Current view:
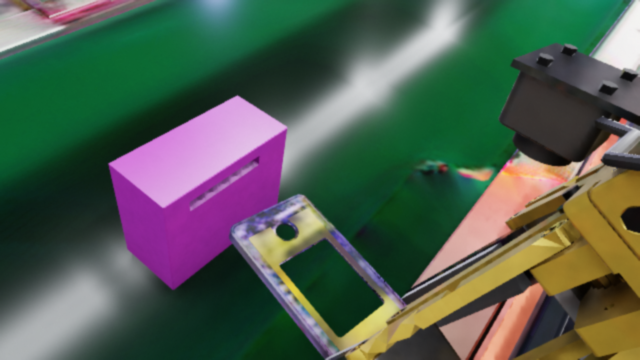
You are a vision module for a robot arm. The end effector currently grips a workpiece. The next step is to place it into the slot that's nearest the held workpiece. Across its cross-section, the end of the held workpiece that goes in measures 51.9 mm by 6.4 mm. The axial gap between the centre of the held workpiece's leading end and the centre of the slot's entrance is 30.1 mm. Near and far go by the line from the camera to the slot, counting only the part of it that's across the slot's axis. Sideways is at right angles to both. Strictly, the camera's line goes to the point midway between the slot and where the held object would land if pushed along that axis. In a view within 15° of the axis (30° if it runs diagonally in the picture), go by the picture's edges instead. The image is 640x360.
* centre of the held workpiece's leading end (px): (265, 211)
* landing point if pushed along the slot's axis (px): (226, 182)
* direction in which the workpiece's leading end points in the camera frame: [-0.64, -0.66, 0.38]
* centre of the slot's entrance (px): (226, 182)
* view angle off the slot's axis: 60 degrees
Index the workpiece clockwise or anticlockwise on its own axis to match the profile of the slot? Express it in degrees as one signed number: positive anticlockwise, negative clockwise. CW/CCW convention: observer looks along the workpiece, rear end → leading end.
5
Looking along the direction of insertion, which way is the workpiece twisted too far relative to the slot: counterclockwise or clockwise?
clockwise
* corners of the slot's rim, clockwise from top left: (189, 202), (259, 155), (258, 164), (190, 211)
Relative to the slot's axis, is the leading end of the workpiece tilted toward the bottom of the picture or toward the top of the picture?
up
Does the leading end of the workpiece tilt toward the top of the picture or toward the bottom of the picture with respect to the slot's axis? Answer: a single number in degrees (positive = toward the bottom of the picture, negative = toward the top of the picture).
-11
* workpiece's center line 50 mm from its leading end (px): (325, 280)
